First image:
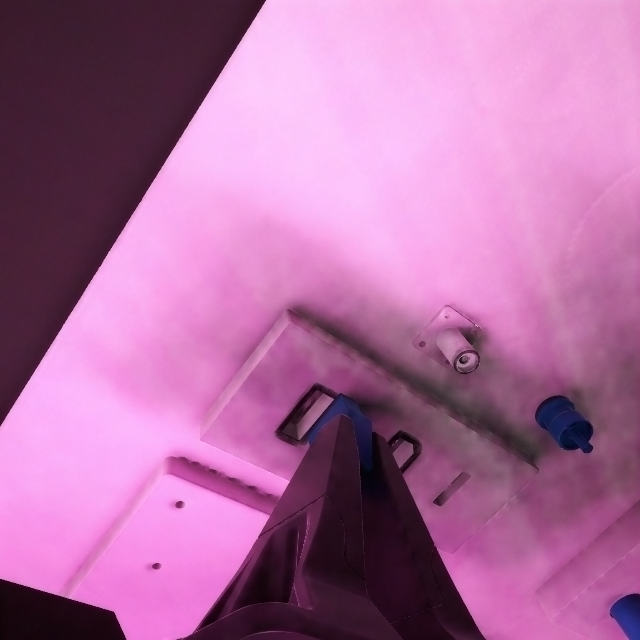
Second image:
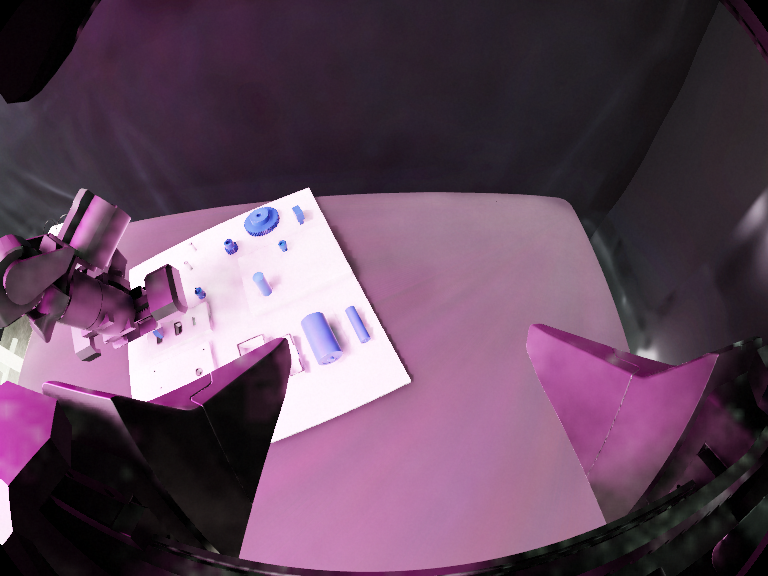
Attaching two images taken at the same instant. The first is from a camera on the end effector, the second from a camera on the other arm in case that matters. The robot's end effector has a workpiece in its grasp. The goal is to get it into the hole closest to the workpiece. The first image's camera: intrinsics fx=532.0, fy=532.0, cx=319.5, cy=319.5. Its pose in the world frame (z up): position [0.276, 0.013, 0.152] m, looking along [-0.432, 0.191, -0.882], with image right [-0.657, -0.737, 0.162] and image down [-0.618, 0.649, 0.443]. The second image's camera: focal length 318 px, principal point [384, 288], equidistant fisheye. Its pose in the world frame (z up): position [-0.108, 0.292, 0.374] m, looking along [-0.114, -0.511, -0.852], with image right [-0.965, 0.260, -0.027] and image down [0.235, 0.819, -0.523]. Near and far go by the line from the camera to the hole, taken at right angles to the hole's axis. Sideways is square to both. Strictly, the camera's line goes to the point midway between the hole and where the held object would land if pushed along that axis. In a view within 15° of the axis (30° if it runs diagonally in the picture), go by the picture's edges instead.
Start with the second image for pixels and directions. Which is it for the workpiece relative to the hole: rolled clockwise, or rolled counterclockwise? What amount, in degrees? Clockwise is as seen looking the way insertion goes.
Counterclockwise, 1 deg
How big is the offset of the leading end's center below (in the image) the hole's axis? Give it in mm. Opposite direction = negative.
-7.4
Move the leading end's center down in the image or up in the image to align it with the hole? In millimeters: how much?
Down, 7.4 mm
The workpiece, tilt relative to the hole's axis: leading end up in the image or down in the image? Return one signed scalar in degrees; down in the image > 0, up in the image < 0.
+1
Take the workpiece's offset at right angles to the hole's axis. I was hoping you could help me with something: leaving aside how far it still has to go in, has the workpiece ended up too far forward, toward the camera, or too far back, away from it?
forward
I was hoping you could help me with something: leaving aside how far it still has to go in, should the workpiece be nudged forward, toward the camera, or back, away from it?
back
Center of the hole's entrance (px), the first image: [307, 416]
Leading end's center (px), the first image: [331, 418]
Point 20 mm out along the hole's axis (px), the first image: [317, 458]
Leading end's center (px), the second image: [161, 333]
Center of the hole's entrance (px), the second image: [159, 337]
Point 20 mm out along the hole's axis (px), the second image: [151, 331]
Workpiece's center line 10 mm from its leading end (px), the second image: [158, 330]
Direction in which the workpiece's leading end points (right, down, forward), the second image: [0.04, 0.54, 0.84]
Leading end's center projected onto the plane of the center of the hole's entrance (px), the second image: [162, 333]
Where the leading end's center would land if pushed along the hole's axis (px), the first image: [330, 415]
